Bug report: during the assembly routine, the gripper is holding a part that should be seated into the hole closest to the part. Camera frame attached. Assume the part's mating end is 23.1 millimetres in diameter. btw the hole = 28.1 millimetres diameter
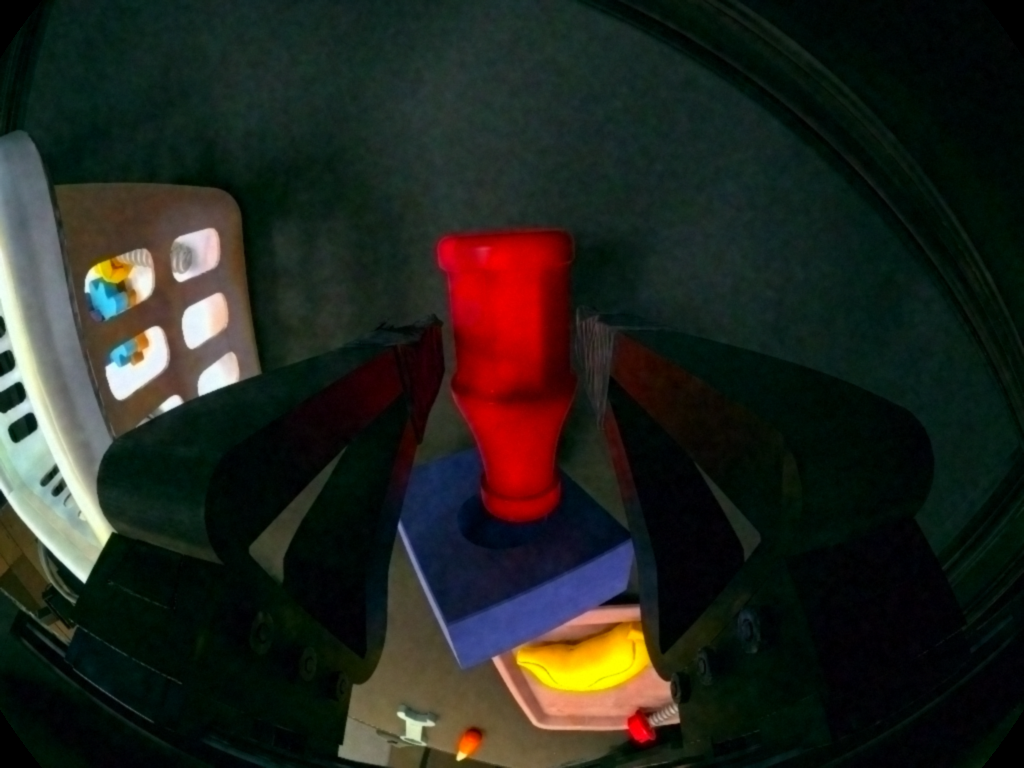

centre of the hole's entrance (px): (501, 515)
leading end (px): (521, 498)
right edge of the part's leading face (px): (559, 494)
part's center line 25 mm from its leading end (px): (516, 425)
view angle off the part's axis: 51°
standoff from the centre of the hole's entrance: 6.9 mm
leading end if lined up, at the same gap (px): (499, 499)
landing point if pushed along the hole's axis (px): (522, 514)
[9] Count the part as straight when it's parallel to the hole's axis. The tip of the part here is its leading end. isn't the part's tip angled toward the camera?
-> yes
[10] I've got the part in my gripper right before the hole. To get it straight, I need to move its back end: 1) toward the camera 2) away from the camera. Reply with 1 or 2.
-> 1
